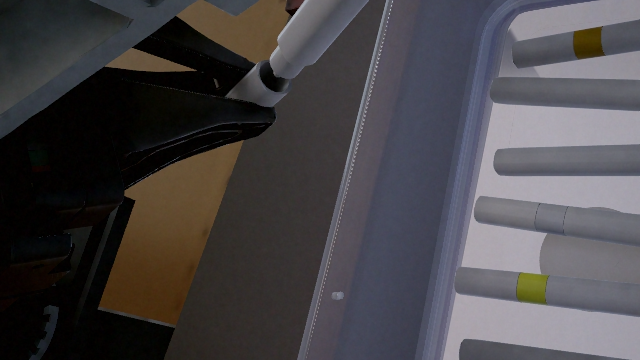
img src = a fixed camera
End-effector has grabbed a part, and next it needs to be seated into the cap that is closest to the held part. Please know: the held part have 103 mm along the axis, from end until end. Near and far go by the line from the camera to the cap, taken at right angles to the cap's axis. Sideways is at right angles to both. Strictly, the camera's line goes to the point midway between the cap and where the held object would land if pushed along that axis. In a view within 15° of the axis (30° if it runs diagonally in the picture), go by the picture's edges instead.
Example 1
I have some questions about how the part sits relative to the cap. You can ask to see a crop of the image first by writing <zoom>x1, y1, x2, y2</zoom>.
<zoom>230, 0, 350, 120</zoom>
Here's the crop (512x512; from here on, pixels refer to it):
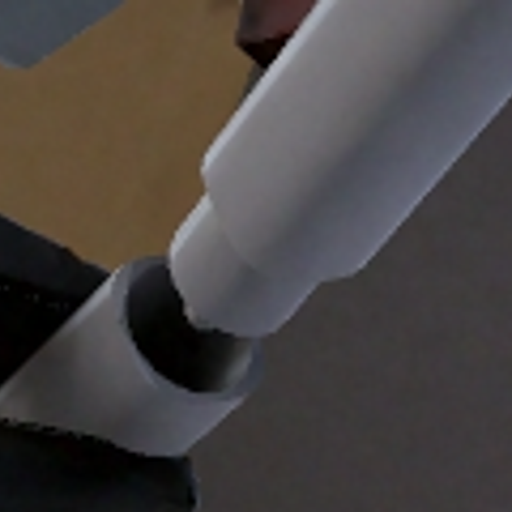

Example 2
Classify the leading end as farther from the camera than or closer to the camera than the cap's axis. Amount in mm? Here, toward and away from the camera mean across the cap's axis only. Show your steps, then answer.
Leading end at (197, 320), cap at (189, 328)
Gap along the axis ≈ 0.8 mm
Pushed straight in, it lands at (191, 325)
Its miss has a component of 3.6 px farther from the camera
Scale that way ≈ 9.6 px/mm
Offset = 3.6 / 9.6 = 0.4 mm
Answer: Farther, 0.4 mm

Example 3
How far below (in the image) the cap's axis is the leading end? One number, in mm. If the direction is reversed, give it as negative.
0.0

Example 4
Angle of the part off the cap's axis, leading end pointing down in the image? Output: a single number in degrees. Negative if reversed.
5

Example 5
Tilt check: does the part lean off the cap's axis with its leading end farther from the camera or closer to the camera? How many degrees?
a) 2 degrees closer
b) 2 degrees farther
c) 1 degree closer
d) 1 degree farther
b

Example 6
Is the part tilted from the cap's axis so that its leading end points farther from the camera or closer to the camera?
Farther

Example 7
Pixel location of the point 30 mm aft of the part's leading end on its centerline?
(382, 90)

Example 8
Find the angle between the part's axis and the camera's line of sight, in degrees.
42 degrees

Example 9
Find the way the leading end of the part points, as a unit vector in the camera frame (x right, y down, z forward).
[-0.47, 0.40, 0.79]

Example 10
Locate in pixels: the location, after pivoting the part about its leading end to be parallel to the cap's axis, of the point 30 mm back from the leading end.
(418, 114)
